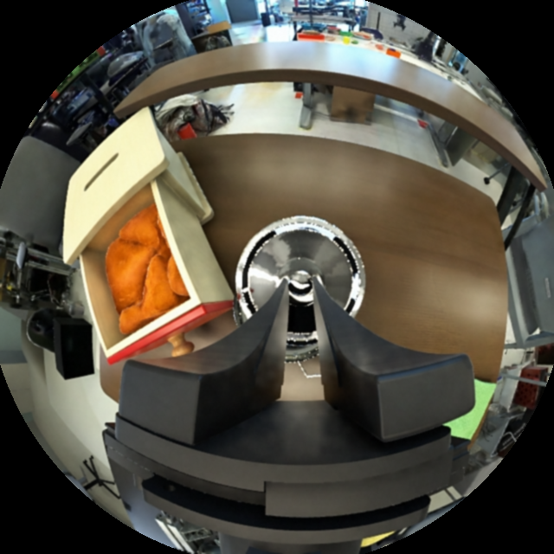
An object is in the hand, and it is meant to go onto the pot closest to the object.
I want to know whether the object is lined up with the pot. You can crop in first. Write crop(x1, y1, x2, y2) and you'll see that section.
crop(180, 130, 460, 410)
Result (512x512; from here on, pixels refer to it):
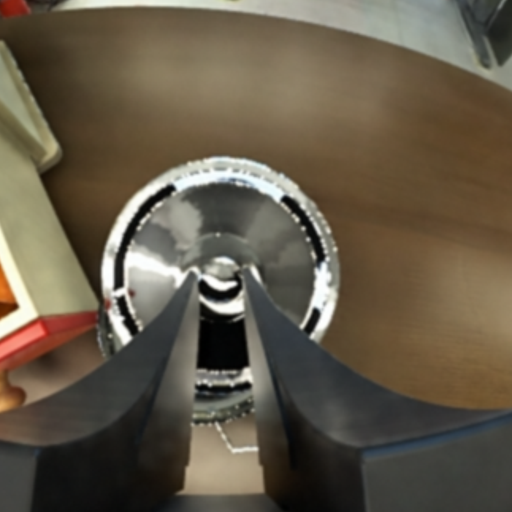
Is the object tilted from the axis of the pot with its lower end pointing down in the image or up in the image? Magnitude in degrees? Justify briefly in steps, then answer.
Lower end at (220, 278)
10 mm back along its center line: (220, 281)
If it were straight, that would be at (220, 275)
The difference has a component of 5.8 px down in the image
At about 2.59 px/mm, that's 5.8 / 2.59 = 2.2 mm
Its top leans asin(2.2 / 10) = 13° that way, so its lower end points up in the image
Answer: 13 degrees up
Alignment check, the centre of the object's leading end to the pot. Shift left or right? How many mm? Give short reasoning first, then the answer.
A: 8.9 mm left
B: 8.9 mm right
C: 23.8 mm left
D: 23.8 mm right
Lower end at (220, 278), pot at (200, 320)
Gap along the axis ≈ 22.9 mm
Pushed straight on, it lands at (219, 286)
Its miss has a component of 19.0 px right
Scale that way ≈ 2.14 px/mm
Offset = 19.0 / 2.14 = 8.9 mm
Answer: A
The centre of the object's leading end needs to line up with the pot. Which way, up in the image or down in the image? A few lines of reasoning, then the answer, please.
Lower end at (220, 278), pot at (200, 320)
Gap along the axis ≈ 22.9 mm
Pushed straight on, it lands at (219, 286)
Its miss has a component of 33.9 px up in the image
Scale that way ≈ 2.13 px/mm
Offset = 33.9 / 2.13 = 15.9 mm
Answer: down
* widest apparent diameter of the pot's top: 209 px
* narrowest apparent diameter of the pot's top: 207 px
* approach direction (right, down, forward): [0.10, 0.18, 0.98]
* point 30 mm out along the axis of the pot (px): (198, 317)
